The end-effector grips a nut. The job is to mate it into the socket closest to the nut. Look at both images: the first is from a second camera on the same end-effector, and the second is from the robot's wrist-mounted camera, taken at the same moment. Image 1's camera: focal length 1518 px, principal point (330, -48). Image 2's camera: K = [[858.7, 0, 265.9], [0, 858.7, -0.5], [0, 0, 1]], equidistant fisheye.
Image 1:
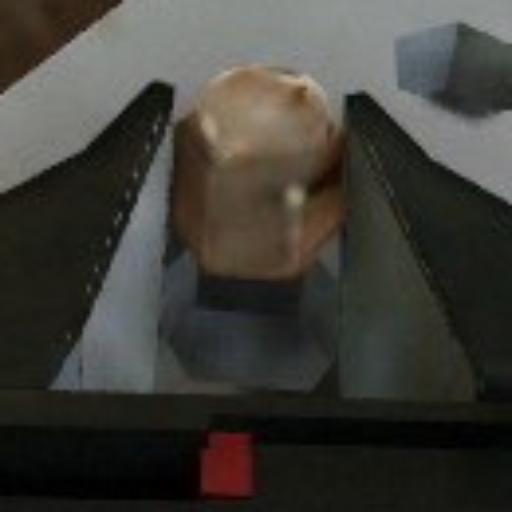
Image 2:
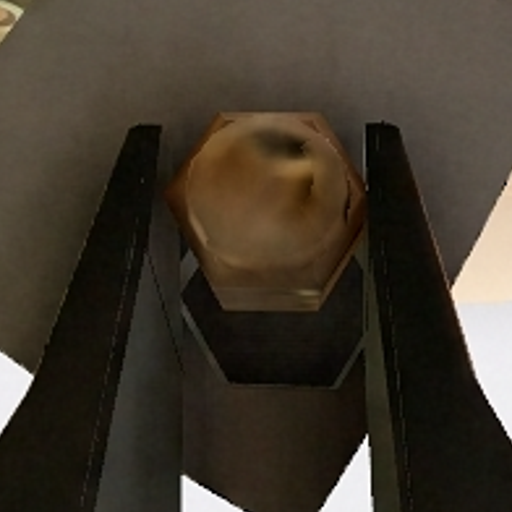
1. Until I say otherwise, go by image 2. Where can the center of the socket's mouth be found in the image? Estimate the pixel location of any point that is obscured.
(280, 290)
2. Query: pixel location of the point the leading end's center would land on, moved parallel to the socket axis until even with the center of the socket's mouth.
(273, 244)
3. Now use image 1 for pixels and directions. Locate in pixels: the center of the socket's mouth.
(253, 308)
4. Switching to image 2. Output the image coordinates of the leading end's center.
(272, 235)
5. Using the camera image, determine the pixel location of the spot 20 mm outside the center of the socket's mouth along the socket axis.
(278, 268)
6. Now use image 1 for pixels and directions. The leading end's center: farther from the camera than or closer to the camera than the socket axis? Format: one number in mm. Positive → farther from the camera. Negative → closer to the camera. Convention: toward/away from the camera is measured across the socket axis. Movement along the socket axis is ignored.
5
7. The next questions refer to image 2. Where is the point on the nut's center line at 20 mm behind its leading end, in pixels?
(264, 180)
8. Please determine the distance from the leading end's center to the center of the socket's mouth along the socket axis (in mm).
6 mm
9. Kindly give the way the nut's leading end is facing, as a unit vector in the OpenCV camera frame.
[0.04, 0.49, 0.87]
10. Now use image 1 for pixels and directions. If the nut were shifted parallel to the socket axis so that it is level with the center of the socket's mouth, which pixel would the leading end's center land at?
(247, 274)
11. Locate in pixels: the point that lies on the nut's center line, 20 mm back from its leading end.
(267, 88)
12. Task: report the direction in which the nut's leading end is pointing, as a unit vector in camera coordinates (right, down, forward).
[-0.10, 0.86, 0.49]
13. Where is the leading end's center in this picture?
(253, 233)
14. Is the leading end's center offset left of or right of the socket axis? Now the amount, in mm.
Left, 1 mm
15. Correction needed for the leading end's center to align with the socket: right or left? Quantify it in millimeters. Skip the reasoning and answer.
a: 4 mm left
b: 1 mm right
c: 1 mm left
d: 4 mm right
b
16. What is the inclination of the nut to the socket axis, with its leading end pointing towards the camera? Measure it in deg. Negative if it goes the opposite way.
4
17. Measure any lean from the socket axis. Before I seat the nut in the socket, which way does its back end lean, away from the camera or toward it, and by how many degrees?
Away from the camera, by 4 degrees.
